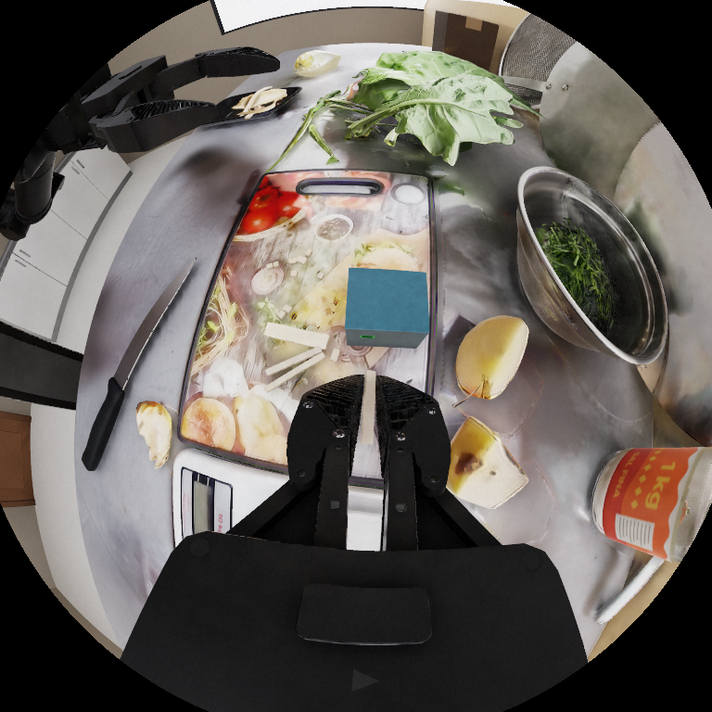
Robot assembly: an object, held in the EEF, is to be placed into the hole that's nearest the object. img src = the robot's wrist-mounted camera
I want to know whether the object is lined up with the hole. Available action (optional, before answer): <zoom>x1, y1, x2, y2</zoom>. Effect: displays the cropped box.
<zoom>290, 310, 420, 440</zoom>
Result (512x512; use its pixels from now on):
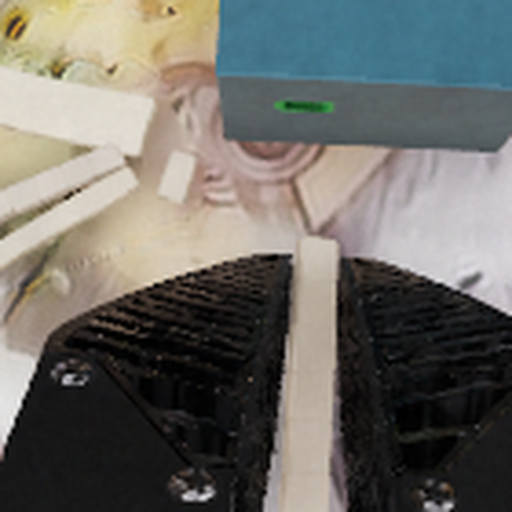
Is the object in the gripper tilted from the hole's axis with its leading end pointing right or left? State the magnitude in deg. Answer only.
Right, 0.5°
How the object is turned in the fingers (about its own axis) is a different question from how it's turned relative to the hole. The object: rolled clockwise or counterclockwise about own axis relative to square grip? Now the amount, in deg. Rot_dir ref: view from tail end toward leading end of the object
Can't tell exactly from this view: probably between 40.0° clockwise and 2.0° clockwise. I'd look again from closer, or from another side.
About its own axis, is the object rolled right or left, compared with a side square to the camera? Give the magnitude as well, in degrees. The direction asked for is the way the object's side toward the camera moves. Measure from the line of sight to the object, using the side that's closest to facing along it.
Hard to tell from this view: somewhere between 4.0° left and 34.0° right. A closer look or another angle would help.
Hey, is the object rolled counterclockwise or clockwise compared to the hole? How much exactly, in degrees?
Unclear from this view: somewhere between 30.0° clockwise and 8.0° counterclockwise. I'd look again from closer, or from another side.
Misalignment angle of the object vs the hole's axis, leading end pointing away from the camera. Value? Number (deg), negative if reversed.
0.7
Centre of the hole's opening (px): (304, 106)
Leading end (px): (317, 239)
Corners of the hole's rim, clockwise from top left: (281, 101), (329, 103), (327, 111), (280, 109)
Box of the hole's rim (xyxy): [280, 101, 329, 111]
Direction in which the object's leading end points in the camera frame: [0.06, -0.97, 0.25]
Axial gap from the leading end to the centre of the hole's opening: 22.5 mm
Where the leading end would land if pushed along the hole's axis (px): (321, 106)
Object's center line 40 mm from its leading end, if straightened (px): (306, 487)
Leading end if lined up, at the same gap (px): (299, 238)
